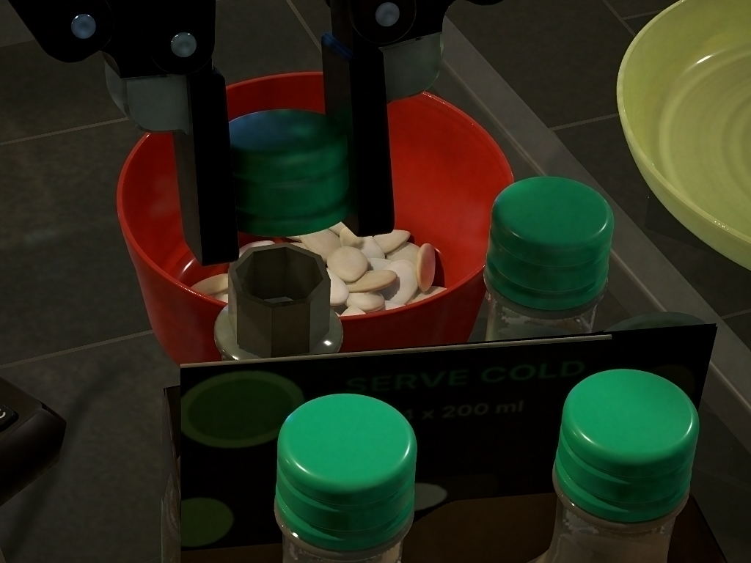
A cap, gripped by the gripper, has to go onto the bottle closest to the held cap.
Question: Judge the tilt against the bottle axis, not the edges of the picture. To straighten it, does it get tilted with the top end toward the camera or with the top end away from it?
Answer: Top toward
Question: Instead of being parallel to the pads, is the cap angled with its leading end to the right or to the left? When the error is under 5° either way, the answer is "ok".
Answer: ok
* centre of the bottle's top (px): (279, 274)
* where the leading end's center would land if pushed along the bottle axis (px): (283, 286)
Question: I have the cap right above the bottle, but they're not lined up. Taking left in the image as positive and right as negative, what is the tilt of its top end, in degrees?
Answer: 5°
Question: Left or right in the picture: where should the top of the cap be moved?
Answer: Right
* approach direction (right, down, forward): [-0.04, 0.76, 0.64]
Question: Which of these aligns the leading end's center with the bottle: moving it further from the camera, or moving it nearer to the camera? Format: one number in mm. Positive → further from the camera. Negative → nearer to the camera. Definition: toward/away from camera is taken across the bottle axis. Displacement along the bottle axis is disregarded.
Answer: 3.7
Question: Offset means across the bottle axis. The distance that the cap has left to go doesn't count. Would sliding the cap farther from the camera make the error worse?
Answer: No
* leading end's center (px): (285, 211)
